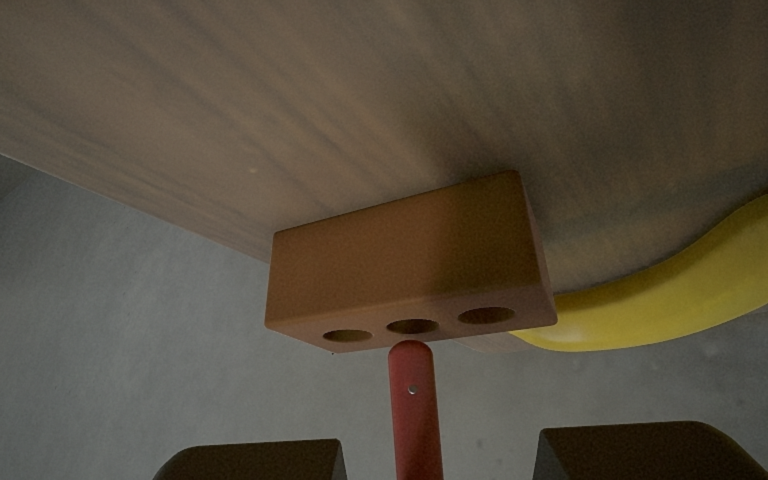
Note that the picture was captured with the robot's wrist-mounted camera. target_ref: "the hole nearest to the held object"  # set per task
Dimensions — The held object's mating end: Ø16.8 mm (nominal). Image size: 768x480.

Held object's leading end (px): (409, 341)
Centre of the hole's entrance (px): (412, 326)
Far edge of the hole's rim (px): (413, 333)
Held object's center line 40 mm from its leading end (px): (418, 460)
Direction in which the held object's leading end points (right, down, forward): [-0.05, -0.88, 0.47]
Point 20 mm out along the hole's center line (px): (416, 381)
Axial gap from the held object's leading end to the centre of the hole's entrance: 5 mm
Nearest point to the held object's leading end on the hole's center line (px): (413, 340)
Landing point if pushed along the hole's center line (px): (408, 328)
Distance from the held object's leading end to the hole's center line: 2 mm
